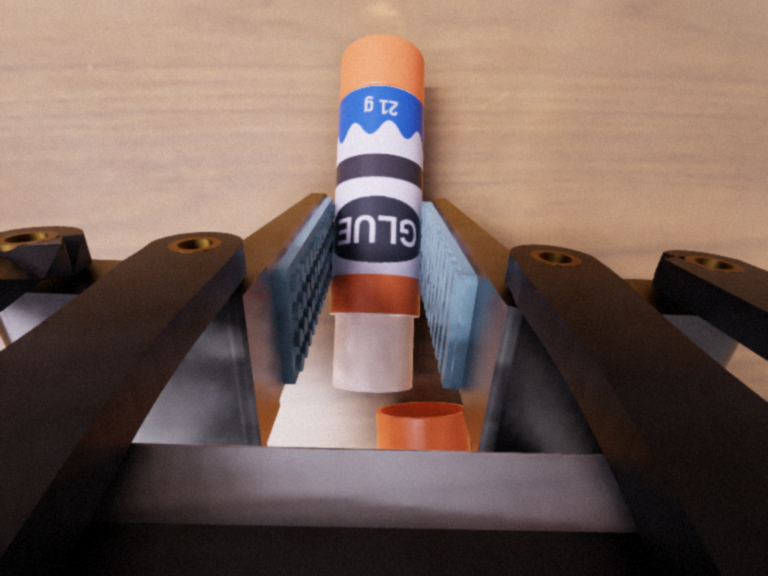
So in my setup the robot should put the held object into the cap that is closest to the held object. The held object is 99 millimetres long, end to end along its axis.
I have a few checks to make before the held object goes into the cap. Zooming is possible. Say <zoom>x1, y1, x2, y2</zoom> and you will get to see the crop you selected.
<zoom>140, 90, 560, 510</zoom>
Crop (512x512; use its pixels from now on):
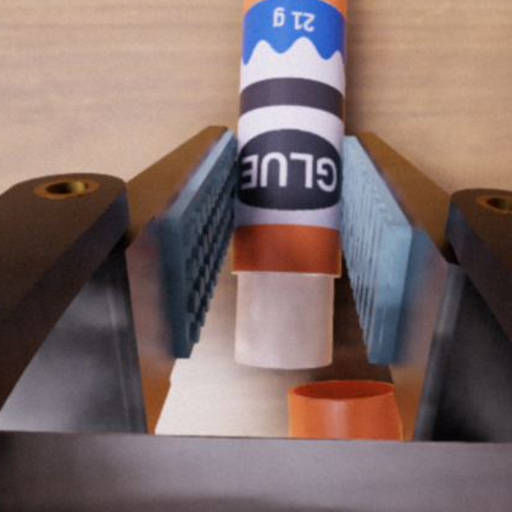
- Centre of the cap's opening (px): (343, 389)
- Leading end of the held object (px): (283, 360)
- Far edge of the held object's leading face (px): (285, 353)
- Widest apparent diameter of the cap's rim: 100 px
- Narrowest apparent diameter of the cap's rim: 18 px
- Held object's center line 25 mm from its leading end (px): (286, 254)
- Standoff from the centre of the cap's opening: 7.2 mm
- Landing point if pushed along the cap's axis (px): (284, 391)

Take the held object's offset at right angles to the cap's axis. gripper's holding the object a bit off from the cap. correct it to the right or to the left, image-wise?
to the right

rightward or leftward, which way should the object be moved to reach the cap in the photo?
rightward

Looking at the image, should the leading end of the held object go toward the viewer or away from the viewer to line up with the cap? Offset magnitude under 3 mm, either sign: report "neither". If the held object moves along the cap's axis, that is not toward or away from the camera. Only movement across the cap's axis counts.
neither

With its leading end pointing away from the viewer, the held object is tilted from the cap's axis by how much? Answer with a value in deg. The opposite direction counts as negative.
2

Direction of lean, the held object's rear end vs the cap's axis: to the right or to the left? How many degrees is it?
4 deg right

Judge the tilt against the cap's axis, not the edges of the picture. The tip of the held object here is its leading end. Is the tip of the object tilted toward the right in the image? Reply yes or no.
no

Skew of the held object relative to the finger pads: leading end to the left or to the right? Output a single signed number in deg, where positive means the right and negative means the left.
0
